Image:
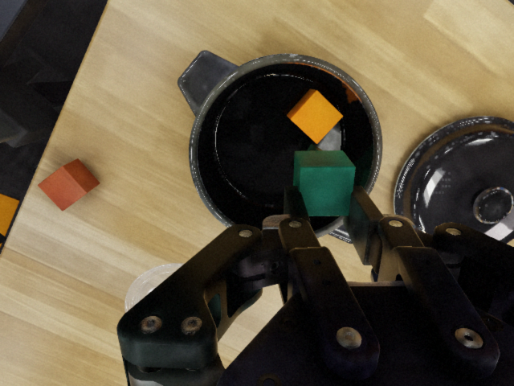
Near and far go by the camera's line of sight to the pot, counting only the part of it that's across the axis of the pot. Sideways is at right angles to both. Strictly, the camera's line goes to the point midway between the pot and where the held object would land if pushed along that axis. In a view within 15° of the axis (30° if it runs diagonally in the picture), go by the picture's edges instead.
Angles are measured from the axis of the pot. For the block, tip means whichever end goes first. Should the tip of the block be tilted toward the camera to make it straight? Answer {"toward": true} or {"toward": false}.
{"toward": false}
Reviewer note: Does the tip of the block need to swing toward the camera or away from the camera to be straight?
The tip needs to swing 4° away from the camera.
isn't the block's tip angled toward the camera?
yes
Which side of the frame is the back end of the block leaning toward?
Left
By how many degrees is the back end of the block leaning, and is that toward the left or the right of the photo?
4°, toward the left.
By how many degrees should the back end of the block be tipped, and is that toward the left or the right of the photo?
4°, toward the right.
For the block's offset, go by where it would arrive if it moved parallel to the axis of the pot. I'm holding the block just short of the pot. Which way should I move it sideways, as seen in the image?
Left.
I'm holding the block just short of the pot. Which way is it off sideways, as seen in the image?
Right.
